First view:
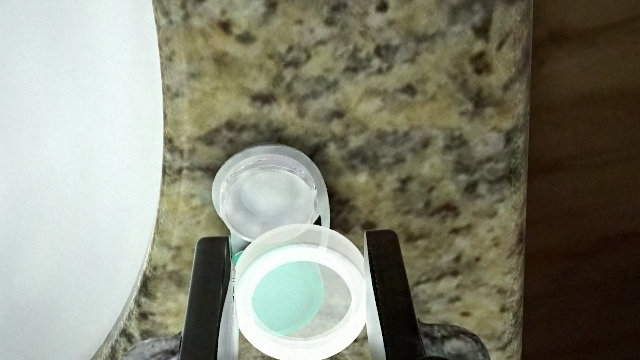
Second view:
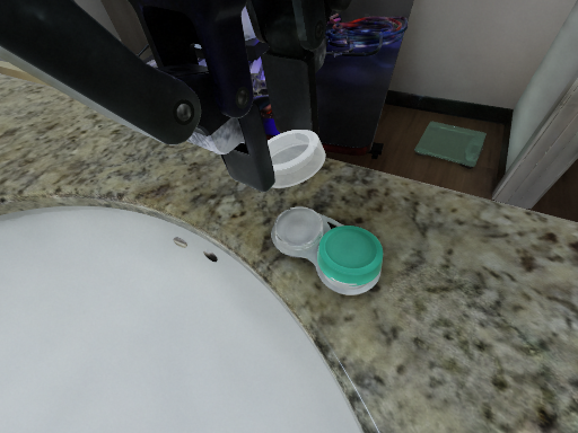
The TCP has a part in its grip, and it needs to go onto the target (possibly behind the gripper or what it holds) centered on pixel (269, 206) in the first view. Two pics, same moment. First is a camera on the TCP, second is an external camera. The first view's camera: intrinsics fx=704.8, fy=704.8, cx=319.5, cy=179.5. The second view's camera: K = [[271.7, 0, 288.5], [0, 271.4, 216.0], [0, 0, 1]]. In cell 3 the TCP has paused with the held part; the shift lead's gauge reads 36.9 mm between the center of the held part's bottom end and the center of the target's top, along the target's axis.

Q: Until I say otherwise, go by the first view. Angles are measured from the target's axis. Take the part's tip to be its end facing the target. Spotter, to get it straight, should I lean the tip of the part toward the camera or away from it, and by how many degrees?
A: Toward the camera, 14°

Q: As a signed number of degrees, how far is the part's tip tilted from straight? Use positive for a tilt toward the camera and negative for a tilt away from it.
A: -14°

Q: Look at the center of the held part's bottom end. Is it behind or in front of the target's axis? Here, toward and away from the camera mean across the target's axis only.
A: In front

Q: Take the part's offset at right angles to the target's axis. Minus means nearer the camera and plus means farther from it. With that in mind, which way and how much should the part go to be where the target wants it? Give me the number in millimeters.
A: +4.0 mm

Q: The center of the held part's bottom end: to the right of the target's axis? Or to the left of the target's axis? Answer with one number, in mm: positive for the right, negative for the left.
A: 5.7

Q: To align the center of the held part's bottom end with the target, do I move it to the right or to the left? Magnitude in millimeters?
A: Left, 5.7 mm

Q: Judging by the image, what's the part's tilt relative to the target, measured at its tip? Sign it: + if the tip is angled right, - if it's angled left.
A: 3°

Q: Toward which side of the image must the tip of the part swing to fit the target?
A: Left
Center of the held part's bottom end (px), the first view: (301, 286)
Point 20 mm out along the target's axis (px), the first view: (273, 254)
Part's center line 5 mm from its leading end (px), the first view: (301, 297)
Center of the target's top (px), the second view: (298, 225)
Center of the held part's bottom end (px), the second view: (291, 164)
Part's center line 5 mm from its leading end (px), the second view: (287, 155)
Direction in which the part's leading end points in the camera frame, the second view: [0.33, 0.66, 0.67]
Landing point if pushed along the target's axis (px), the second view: (297, 215)
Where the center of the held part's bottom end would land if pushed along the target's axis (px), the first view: (288, 192)
